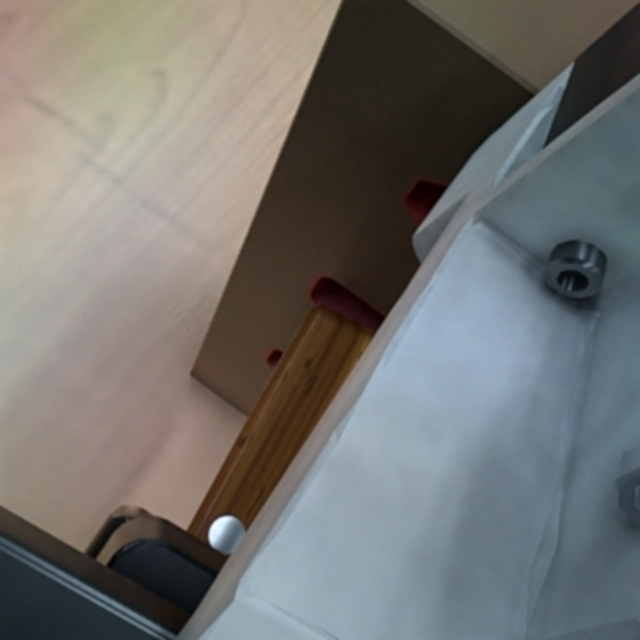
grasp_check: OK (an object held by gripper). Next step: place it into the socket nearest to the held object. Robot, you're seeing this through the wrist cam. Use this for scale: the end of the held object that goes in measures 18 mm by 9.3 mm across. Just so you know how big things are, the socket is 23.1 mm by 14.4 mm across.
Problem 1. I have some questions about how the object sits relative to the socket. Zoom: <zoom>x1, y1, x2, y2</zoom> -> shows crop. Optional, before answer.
<zoom>90, 150, 480, 540</zoom>
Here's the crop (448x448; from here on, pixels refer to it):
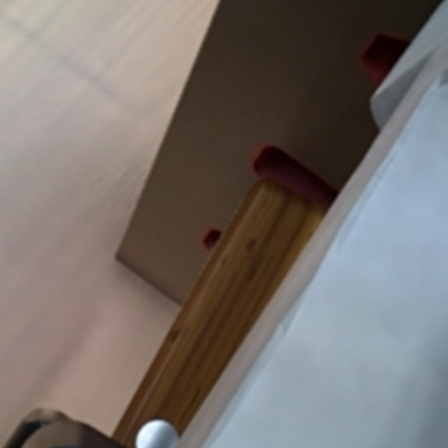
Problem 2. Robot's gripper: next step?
Swing the object's tail end 5.6° to the left and 7.0° nearer to the camera, pivoting on its leading end. Roll it 7.0° clockwise, as seen from its tail end. Then guide it straight in.
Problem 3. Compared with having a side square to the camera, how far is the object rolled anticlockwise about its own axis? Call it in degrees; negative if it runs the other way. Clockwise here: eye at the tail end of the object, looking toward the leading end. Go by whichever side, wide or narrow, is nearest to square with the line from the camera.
2.1
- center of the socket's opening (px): (303, 188)
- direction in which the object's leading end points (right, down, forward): [0.46, -0.80, 0.38]
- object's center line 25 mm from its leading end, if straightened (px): (231, 288)
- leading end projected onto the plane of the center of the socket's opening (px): (302, 187)
